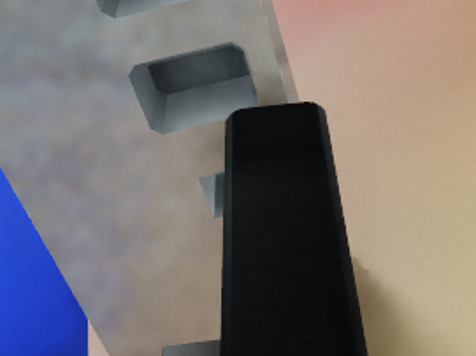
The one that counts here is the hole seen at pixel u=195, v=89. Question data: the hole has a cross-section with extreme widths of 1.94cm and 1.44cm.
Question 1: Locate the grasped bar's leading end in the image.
(277,127)
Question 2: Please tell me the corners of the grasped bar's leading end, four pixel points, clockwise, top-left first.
(227,105), (321,95), (324,149), (235,158)
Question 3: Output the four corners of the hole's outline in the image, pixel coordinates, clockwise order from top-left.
(124,67), (240,39), (262,110), (153,136)
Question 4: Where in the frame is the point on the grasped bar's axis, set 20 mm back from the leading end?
(283,210)
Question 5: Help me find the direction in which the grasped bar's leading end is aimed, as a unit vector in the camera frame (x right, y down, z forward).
[-0.11, -0.54, 0.84]
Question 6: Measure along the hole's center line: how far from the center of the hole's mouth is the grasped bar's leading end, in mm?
7 mm
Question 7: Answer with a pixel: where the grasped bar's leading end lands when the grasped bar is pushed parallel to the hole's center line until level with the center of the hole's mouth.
(275,105)
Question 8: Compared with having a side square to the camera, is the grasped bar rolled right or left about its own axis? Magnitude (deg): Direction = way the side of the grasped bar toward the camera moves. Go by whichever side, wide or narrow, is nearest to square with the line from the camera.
Left, 2°
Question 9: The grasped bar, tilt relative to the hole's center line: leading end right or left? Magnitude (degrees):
Right, 1°
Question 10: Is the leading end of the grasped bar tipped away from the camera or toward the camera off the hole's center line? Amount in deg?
Toward, 1°
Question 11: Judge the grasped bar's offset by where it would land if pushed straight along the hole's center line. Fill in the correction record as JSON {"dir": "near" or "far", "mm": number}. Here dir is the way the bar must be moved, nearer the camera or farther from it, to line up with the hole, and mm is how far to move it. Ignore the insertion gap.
{"dir": "near", "mm": 4}
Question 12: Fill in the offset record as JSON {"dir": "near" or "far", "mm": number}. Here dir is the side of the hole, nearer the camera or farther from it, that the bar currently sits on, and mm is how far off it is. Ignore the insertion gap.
{"dir": "far", "mm": 4}
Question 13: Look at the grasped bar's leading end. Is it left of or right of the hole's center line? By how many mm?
Right, 13 mm
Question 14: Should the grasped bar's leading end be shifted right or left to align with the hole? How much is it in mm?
Left, 13 mm
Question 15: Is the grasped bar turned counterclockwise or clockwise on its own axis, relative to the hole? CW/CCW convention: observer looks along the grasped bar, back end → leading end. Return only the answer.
Clockwise
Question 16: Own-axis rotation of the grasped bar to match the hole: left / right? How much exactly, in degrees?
Left, 9°
